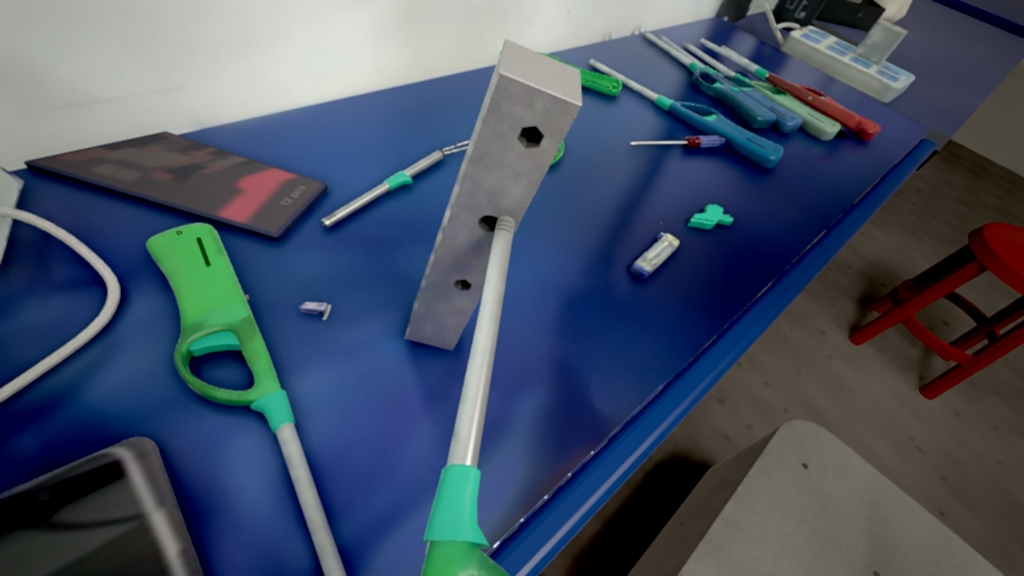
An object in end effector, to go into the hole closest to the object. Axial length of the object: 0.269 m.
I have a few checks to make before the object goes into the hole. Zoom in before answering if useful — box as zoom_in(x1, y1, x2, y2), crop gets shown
zoom_in(440, 150, 550, 260)
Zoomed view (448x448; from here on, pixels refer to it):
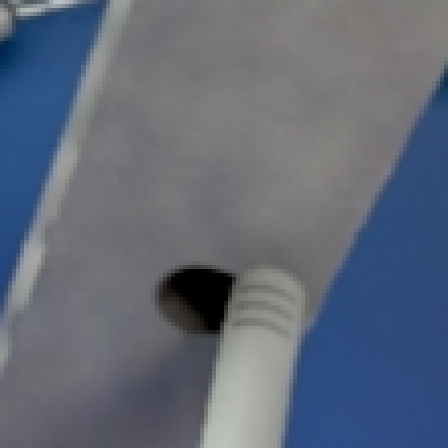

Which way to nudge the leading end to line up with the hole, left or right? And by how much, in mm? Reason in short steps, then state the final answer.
Leading end at (270, 285), hole at (207, 300)
Gap along the axis ≈ 2.9 mm
Pushed straight in, it lands at (272, 268)
Its miss has a component of 60.0 px right
Scale that way ≈ 8.98 px/mm
Offset = 60.0 / 8.98 = 6.7 mm
=> Left, 6.7 mm

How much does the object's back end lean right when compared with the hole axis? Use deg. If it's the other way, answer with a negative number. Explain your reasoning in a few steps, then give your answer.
Leading end at (270, 285)
20 mm back along its center line: (252, 419)
If it were straight, that would be at (255, 416)
The difference has a component of 3.1 px left
At about 9.76 px/mm, that's 3.1 / 9.76 = 0.3 mm
Its back end leans asin(0.3 / 20) = 1° that way, so its leading end points right
=> -1

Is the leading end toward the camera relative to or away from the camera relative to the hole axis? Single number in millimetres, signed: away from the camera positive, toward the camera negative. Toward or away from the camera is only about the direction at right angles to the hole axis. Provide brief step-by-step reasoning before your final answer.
Leading end at (270, 285), hole at (207, 300)
Gap along the axis ≈ 2.9 mm
Pushed straight in, it lands at (272, 268)
Its miss has a component of 41.1 px toward the camera
Scale that way ≈ 6.76 px/mm
Offset = 41.1 / 6.76 = 6.1 mm
=> -6.1

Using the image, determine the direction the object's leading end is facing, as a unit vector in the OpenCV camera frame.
[0.09, -0.78, 0.62]

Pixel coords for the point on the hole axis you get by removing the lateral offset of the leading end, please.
(205, 318)
